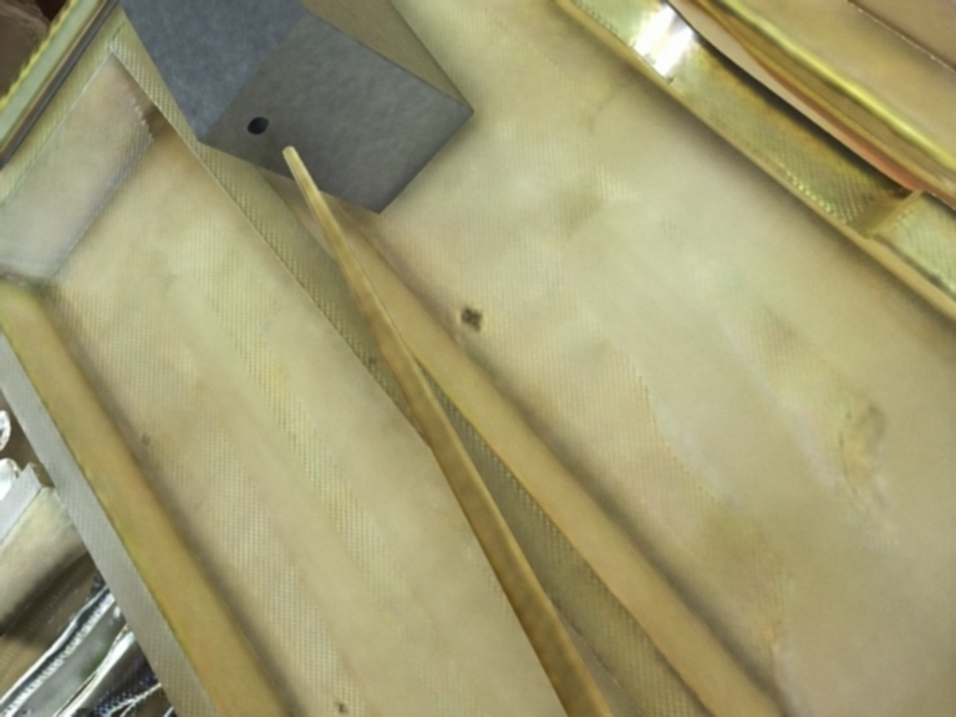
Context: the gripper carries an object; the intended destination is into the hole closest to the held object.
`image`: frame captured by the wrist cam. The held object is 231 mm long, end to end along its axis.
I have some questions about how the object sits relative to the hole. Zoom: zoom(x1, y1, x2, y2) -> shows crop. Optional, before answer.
zoom(210, 110, 360, 260)
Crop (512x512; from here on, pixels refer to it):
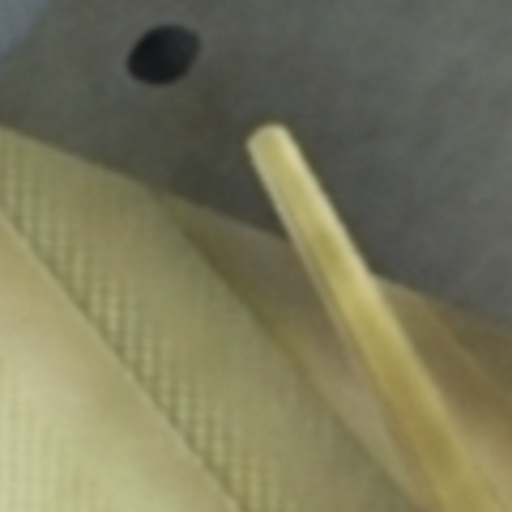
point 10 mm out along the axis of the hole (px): (221, 148)
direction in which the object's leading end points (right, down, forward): [-0.45, -0.77, 0.45]
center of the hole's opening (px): (163, 55)
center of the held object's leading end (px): (268, 140)
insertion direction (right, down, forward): [-0.49, -0.74, 0.45]
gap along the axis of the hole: 10 mm
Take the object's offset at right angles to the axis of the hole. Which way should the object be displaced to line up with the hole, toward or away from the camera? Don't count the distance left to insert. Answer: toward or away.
toward
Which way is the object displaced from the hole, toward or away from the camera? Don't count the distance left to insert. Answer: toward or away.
away
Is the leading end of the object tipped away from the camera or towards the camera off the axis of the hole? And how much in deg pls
0 degrees
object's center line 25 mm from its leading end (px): (406, 397)
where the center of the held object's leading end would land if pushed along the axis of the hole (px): (209, 47)
